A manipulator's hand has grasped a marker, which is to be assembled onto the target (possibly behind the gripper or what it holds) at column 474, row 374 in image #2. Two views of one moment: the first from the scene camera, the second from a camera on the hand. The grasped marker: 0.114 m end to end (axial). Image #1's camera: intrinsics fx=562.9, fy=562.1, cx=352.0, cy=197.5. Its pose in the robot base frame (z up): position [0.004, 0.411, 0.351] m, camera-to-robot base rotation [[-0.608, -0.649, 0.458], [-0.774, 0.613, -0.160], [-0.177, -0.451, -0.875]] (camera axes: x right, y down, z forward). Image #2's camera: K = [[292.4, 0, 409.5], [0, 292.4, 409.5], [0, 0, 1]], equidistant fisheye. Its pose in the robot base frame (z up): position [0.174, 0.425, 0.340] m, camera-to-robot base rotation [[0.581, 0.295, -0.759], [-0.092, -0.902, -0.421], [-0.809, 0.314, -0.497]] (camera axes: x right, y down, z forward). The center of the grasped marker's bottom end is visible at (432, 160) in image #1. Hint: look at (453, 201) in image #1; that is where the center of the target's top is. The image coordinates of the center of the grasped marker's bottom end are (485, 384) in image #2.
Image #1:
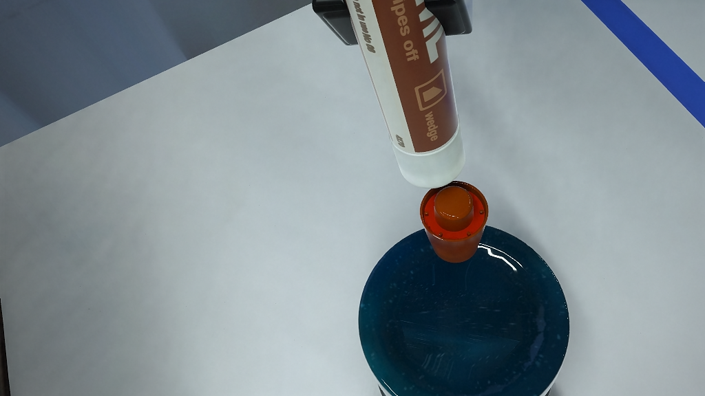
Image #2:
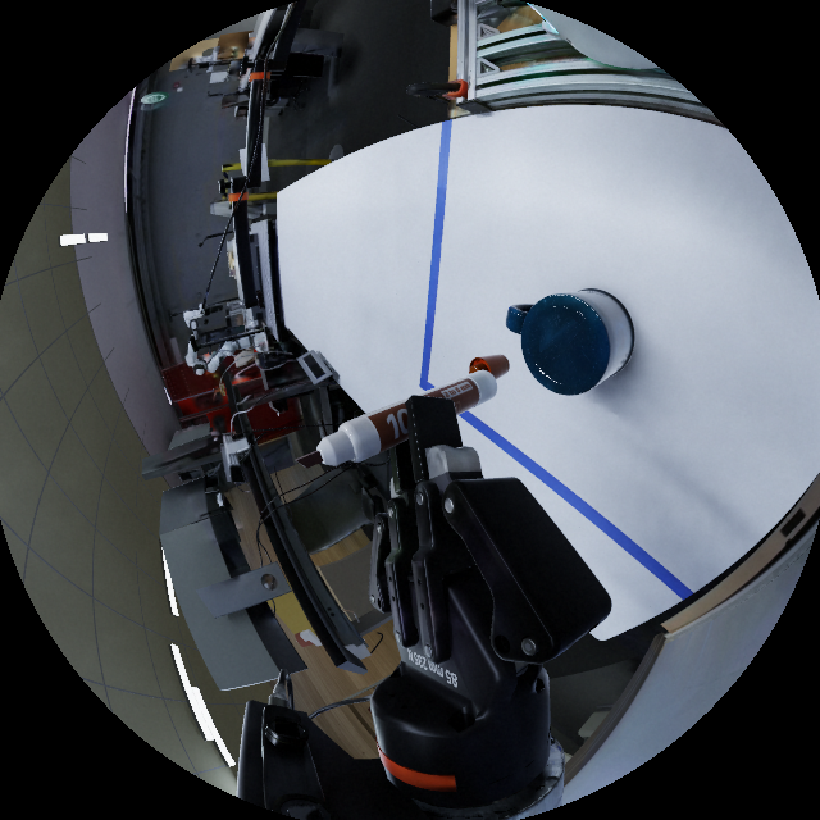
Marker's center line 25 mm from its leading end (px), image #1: (417, 103)
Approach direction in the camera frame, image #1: [0.18, 0.45, 0.87]
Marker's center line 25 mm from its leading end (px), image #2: (457, 396)
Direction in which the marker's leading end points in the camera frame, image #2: [0.76, -0.31, 0.57]
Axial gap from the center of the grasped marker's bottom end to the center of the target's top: 3.4 mm
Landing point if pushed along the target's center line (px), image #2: (488, 383)
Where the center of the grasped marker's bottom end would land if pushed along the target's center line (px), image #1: (432, 166)
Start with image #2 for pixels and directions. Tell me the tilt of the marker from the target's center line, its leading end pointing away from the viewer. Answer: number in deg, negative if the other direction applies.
5
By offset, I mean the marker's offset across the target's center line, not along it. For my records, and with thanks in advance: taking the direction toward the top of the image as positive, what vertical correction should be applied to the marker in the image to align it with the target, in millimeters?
+8.3 mm
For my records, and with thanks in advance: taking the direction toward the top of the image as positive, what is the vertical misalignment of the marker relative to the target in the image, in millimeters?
-8.3 mm
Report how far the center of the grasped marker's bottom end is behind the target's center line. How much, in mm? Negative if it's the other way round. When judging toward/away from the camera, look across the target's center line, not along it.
-8.9
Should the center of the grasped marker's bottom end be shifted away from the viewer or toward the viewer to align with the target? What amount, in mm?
8.9 mm away
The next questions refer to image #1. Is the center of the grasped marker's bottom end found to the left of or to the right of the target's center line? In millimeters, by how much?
4.9 mm left
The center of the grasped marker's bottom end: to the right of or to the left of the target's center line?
Left
